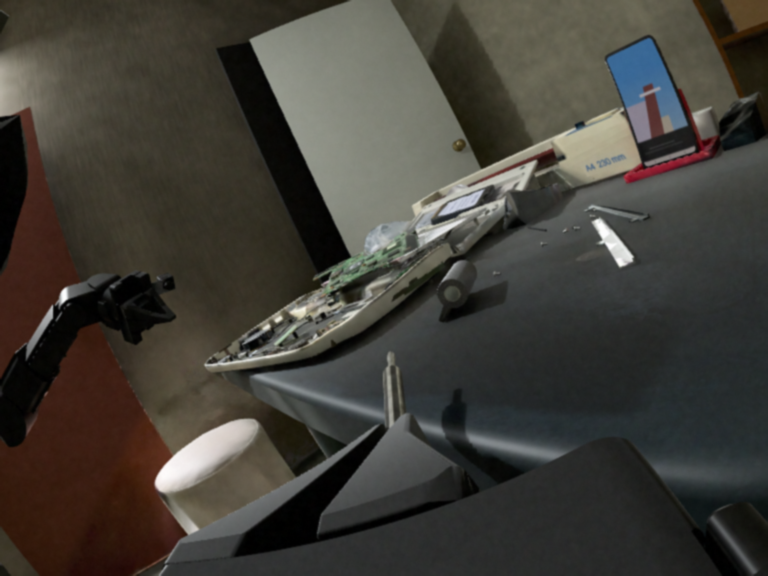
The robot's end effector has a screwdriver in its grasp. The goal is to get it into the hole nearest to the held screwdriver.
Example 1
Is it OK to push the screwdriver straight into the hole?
No. Swing the screwdriver's back end 21° left and 3° toward the top of the picture, pivoting on its leading end. Shift the screwdriver 9 mm right and 3 mm toward the bottom of the picture. Then guide it straight in.
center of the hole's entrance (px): [452, 293]
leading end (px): [390, 352]
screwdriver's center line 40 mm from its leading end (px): [395, 416]
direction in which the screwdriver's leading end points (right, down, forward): [-0.03, -0.38, 0.93]
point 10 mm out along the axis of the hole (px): [449, 299]
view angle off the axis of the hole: 21°
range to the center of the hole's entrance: 24.0 cm
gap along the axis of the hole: 88 mm
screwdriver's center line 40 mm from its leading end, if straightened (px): [350, 406]
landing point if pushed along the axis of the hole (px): [437, 287]
